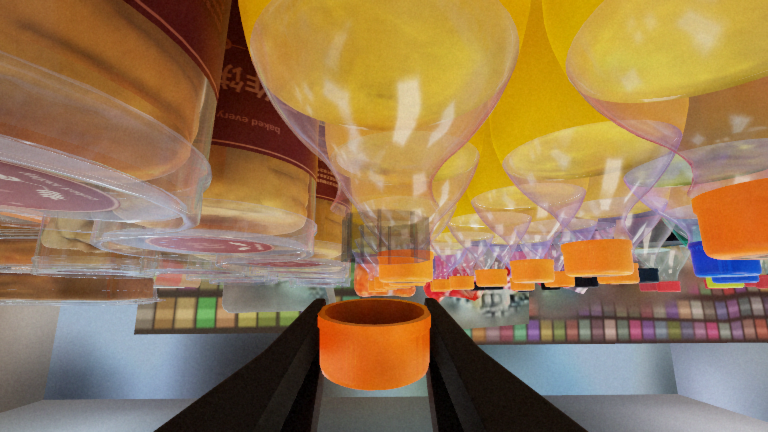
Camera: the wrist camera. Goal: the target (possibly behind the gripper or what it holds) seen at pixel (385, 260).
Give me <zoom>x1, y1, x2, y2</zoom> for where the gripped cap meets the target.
<zoom>260, 200, 450, 390</zoom>
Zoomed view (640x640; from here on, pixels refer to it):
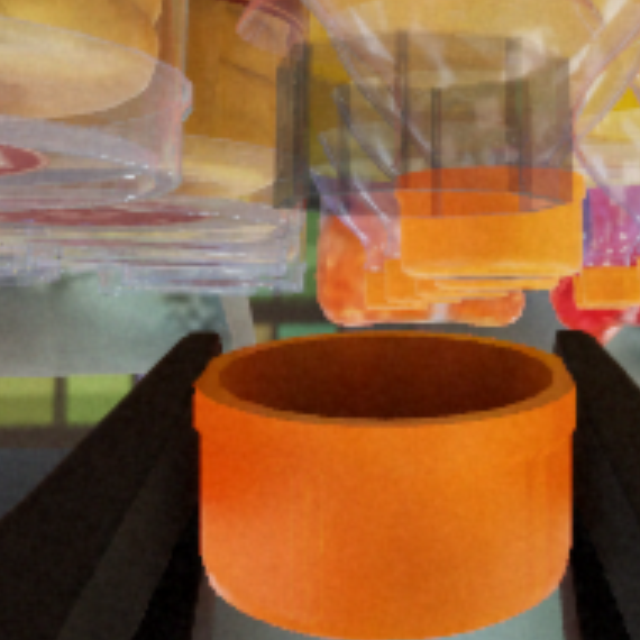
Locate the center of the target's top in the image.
[421, 204]
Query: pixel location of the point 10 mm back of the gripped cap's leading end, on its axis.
[386, 492]
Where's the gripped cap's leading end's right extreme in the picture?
[577, 371]
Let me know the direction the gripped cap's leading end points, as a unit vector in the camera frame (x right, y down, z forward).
[0.00, -1.00, 0.01]
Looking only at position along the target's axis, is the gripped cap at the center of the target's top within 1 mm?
no
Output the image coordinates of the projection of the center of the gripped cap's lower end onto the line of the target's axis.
[421, 370]
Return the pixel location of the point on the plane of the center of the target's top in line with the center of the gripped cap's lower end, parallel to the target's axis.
[387, 202]
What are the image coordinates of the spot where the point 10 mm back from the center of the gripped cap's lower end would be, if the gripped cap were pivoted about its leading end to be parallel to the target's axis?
[386, 498]
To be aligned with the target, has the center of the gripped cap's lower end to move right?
yes
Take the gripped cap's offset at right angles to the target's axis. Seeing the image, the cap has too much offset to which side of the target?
The left
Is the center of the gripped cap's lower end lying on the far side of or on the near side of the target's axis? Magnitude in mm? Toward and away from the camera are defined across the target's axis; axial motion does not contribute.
Hard to tell from this view: somewhere between 7.0 mm to the near side and 6.0 mm to the far side. A closer look or another angle would help.
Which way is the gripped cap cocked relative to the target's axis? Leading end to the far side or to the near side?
near side
